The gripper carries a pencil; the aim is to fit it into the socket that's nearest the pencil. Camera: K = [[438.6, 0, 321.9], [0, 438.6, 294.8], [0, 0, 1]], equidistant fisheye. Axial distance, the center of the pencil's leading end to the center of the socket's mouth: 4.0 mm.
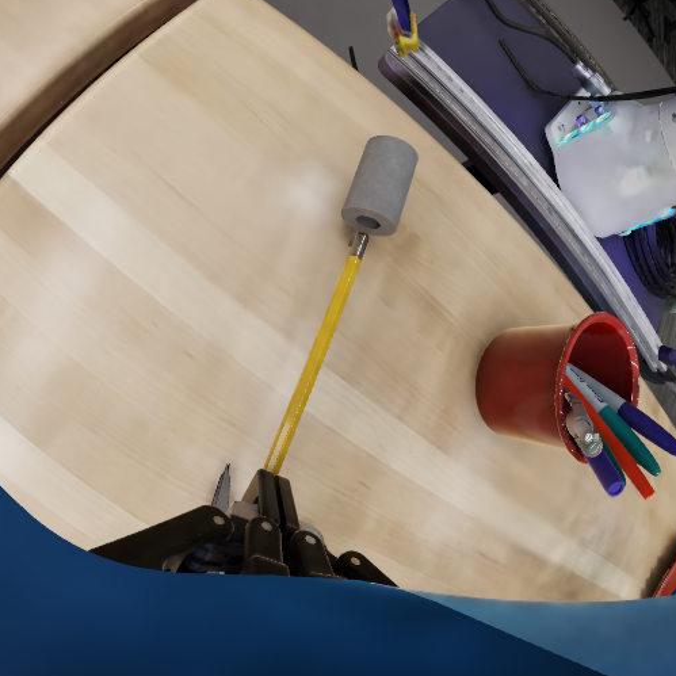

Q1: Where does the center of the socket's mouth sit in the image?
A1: (368, 222)
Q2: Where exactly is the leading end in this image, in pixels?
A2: (363, 234)
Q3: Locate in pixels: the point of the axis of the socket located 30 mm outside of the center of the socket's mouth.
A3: (349, 276)
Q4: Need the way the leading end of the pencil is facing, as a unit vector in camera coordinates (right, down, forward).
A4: [0.36, -0.88, 0.31]
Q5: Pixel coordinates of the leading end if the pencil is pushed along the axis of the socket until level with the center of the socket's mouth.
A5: (365, 228)
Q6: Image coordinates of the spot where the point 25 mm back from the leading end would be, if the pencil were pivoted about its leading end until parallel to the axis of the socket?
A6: (348, 278)
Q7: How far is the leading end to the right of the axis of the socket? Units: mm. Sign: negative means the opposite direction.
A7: -0.3
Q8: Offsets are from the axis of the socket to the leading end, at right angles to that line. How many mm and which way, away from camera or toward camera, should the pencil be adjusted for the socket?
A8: 7.8 mm toward the camera.
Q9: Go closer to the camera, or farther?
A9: Closer.
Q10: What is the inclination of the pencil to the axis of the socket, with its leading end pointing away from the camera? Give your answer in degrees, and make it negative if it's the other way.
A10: 5
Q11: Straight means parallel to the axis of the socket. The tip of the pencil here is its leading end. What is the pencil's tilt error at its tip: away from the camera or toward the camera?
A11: The tip is off by 5° away from the camera.
